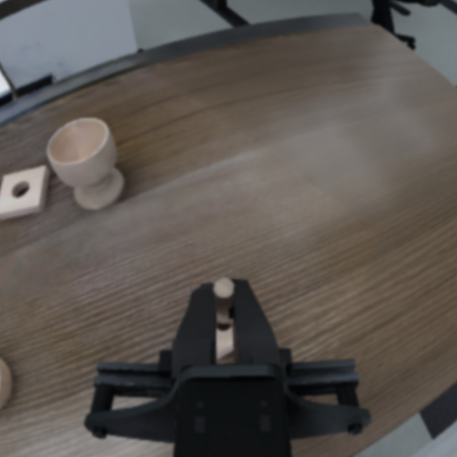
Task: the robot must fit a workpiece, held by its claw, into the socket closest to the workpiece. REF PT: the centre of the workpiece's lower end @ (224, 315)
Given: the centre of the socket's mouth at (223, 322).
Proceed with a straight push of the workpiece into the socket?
No. Swing the workpiece's top 3° away from the camera, pivoting on its leading end. Then guide it straight in.
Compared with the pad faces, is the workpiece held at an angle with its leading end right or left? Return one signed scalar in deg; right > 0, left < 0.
+1
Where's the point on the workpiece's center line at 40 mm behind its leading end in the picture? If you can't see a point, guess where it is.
(223, 293)
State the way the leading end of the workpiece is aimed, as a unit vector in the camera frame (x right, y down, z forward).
[0.04, 0.36, 0.93]
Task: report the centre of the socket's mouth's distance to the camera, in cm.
21.0 cm
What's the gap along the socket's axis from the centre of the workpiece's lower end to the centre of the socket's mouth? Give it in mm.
Can't tell exactly at this size: probably 0 to 22 mm. A closer look would settle it.
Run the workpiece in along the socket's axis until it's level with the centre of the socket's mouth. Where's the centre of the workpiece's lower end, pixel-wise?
(224, 323)
